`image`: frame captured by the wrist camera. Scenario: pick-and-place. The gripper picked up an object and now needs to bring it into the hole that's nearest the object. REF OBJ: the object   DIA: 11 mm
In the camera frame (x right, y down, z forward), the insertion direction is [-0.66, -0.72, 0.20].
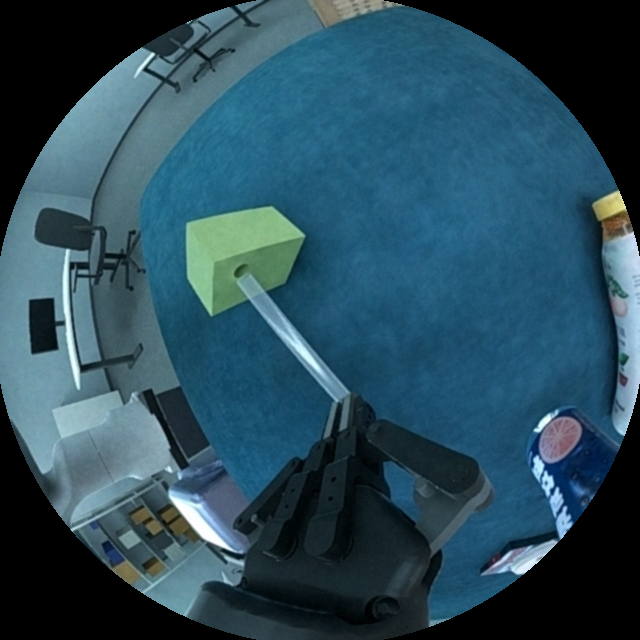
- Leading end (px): [243, 278]
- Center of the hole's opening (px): [241, 270]
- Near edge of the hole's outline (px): [238, 266]
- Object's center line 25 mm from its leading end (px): [266, 306]
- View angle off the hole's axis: 56 degrees
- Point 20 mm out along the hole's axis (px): [258, 291]
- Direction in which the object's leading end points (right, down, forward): [-0.64, -0.77, -0.03]
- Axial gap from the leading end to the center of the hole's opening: 3 mm
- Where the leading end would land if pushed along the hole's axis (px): [241, 274]
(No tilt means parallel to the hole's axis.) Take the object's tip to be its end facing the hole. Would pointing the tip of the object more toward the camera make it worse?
Yes
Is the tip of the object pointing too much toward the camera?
Yes
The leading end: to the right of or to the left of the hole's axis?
Left
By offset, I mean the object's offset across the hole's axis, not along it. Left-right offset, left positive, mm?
2 mm
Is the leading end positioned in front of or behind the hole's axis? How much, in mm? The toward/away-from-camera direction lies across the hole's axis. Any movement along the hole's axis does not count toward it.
3 mm behind
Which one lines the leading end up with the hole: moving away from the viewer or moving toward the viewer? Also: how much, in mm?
3 mm toward
